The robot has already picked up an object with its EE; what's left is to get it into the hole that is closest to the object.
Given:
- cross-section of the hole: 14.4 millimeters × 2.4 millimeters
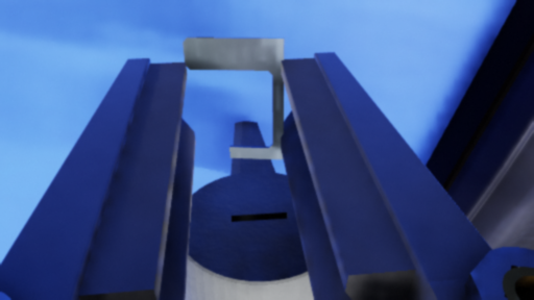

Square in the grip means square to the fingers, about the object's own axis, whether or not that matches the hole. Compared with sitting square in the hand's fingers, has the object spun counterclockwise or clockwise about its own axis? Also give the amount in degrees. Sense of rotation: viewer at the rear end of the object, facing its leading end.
clockwise, 11°
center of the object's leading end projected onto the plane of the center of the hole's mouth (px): (256, 205)
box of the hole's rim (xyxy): [231, 212, 288, 221]
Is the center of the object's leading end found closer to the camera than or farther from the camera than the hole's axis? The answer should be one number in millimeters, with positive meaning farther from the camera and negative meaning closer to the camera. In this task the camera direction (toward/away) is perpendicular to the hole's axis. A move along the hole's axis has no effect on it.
4.8
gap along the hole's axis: 14.8 mm
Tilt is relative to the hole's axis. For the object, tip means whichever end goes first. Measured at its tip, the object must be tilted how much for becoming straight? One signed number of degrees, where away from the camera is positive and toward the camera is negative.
+4°
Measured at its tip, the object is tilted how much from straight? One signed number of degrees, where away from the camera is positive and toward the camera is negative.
-4°
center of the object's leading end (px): (256, 157)
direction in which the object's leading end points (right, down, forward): [0.01, 0.89, 0.45]
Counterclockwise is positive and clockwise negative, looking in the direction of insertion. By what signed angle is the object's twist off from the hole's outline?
-11°
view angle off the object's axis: 62°
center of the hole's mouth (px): (259, 217)
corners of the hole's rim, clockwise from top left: (231, 215), (287, 212), (288, 218), (231, 221)
